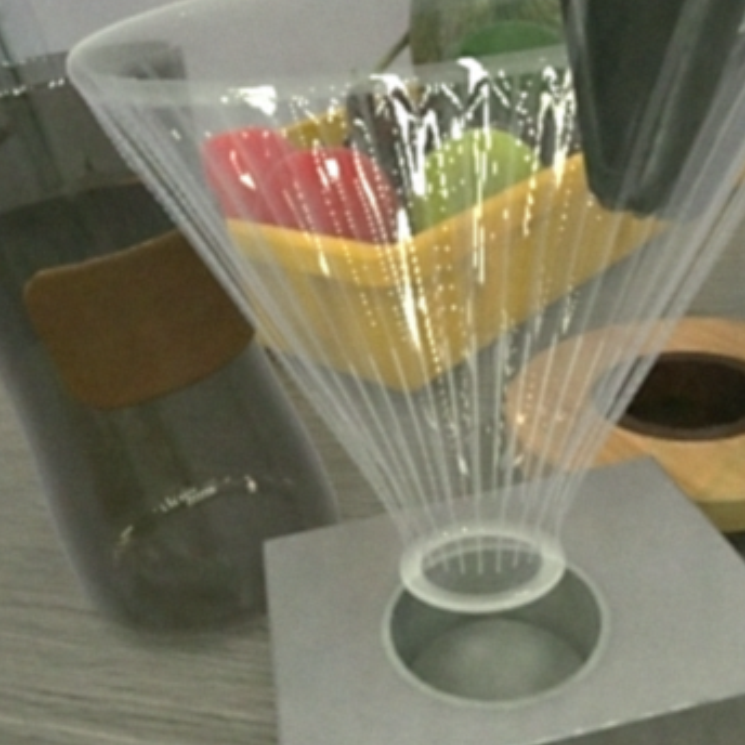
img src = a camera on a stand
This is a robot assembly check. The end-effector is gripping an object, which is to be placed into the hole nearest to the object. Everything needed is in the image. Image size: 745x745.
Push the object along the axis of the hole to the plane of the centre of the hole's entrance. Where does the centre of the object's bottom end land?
[483, 608]

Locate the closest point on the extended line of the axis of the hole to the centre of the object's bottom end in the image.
[491, 576]

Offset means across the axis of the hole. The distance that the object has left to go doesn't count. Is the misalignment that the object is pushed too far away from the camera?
Yes

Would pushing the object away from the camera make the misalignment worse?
Yes

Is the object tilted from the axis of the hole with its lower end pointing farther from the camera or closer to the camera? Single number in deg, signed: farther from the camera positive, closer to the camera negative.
-10

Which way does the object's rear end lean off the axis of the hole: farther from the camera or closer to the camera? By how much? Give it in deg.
Farther, 10 degrees

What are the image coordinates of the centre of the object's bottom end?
[481, 567]

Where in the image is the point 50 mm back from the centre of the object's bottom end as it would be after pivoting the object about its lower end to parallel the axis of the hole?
[467, 314]

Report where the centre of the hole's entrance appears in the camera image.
[493, 617]

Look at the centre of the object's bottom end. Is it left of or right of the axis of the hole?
Left

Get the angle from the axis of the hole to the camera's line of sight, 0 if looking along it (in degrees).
44 degrees

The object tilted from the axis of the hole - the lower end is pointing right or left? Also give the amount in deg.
Left, 1 degree

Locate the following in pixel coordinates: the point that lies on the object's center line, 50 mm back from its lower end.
[469, 297]
